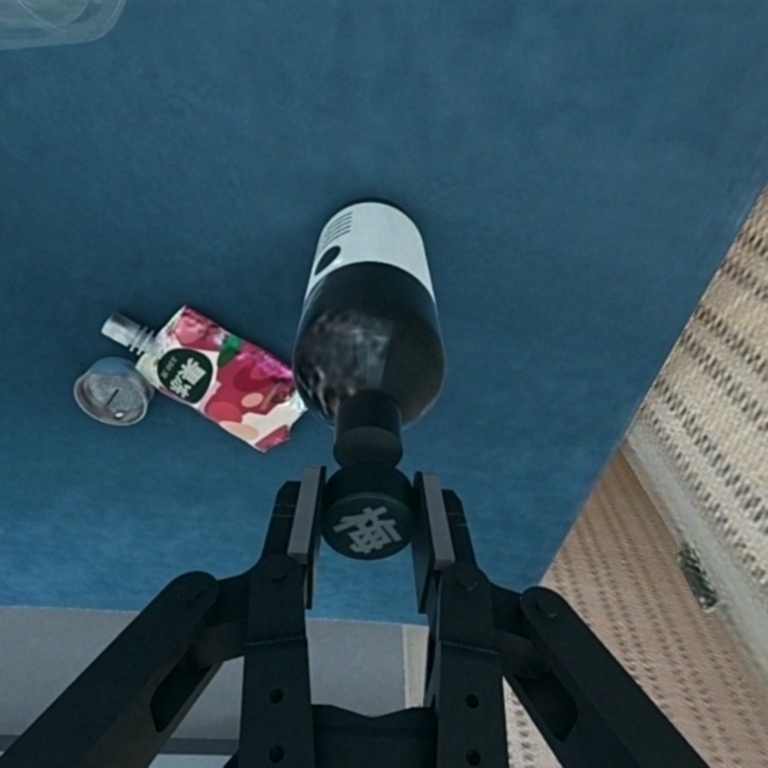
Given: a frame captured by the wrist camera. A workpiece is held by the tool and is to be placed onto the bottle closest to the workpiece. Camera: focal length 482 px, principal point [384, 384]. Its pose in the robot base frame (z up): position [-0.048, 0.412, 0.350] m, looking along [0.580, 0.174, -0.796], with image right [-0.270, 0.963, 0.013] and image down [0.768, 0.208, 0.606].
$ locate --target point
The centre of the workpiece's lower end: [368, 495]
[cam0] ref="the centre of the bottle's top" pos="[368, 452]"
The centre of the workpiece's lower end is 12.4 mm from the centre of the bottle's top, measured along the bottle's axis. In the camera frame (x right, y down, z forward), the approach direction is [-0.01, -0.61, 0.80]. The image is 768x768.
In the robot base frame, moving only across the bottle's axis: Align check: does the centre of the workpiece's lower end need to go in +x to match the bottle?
No
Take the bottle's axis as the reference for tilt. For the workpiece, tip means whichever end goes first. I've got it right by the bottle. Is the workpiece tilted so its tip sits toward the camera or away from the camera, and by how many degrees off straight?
Tip away from the camera, 6°
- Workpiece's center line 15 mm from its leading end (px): [368, 530]
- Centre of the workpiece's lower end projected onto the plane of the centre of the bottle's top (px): [369, 467]
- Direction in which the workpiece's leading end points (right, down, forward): [-0.03, -0.52, 0.86]
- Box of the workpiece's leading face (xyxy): [323, 460, 413, 526]
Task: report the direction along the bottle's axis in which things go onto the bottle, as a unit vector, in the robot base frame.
[0.00, 0.00, -1.00]
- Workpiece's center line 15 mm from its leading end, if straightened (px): [367, 533]
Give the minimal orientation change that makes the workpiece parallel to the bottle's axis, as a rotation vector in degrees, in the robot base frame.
[-1, 6, 0]
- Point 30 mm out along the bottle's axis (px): [366, 525]
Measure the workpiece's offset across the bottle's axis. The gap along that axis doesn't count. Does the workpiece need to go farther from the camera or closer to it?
Closer to the camera, by 7.5 mm.
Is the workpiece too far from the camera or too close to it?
Too far from the camera, by 7.5 mm.
